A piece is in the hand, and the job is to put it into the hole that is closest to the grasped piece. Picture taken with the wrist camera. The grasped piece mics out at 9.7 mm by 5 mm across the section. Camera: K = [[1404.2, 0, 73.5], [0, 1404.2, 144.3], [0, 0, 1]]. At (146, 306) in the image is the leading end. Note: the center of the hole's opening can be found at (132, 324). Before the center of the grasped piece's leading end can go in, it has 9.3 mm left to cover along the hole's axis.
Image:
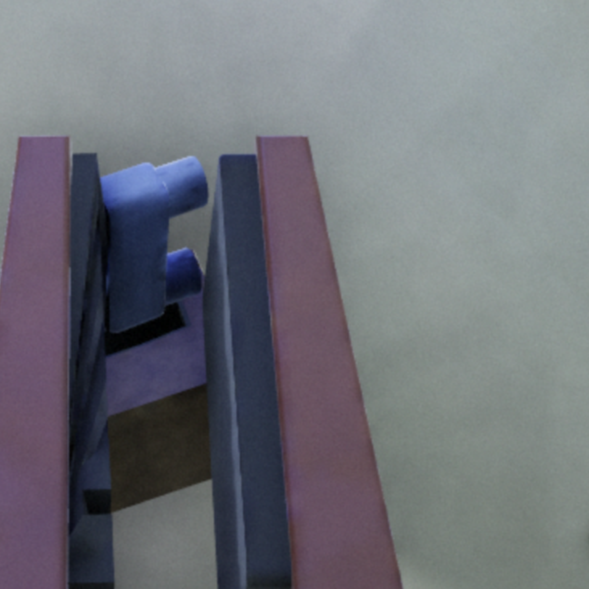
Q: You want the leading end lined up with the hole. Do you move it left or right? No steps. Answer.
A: Left
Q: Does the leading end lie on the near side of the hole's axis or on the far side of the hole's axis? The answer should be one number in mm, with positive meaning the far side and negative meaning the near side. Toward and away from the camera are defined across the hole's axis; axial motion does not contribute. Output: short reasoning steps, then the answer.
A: Leading end at (146, 306), hole at (132, 324)
Gap along the axis ≈ 9.3 mm
Pushed straight in, it lands at (164, 366)
Its miss has a component of 49.7 px to the near side
Scale that way ≈ 7.48 px/mm
Offset = 49.7 / 7.48 = 6.6 mm
Final answer: -6.6
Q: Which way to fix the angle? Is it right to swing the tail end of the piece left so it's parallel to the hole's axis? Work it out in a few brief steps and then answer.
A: Leading end at (146, 306)
10 mm back along its center line: (148, 238)
If it were straight, that would be at (125, 235)
The difference has a component of 20.8 px right
At about 10.93 px/mm, that's 20.8 / 10.93 = 1.9 mm
Its tail end leans asin(1.9 / 10) = 11° that way, so its leading end points left
Final answer: Yes
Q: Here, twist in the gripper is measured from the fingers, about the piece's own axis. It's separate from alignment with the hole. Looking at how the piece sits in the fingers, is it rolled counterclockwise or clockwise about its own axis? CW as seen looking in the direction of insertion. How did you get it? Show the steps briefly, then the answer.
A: Across its leading end, its midline runs from (100, 323) to (191, 289)
Square in the fingers, that would run from (96, 306) to (197, 305)
So it's rolled about 24° counterclockwise
Final answer: Counterclockwise
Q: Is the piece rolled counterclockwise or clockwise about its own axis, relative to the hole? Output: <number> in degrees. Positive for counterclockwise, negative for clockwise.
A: +10
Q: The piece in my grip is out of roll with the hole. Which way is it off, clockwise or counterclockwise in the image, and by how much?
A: Counterclockwise, by 10°.
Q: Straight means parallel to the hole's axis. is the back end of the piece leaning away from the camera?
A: no
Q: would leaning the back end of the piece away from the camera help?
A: yes
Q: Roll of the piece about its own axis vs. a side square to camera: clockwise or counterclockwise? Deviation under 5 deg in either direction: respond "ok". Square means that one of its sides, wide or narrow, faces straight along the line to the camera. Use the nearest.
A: Counterclockwise
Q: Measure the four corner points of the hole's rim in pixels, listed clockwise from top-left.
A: (77, 320), (172, 288), (188, 328), (90, 361)
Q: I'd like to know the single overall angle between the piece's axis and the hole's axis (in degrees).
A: 12 deg
